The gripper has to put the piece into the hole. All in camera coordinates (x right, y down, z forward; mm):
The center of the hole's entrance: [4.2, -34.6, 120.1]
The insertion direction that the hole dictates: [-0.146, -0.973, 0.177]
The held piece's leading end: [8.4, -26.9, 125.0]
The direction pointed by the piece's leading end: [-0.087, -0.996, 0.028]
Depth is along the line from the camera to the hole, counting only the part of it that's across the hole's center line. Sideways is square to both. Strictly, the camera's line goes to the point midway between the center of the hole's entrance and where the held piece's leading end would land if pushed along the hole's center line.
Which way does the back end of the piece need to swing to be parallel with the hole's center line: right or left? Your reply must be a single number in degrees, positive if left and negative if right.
-4
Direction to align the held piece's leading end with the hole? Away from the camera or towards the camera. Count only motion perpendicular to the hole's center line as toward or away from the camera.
Towards
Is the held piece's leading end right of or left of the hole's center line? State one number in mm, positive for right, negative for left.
2
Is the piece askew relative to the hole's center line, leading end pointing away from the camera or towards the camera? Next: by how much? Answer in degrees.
Towards, 8 deg
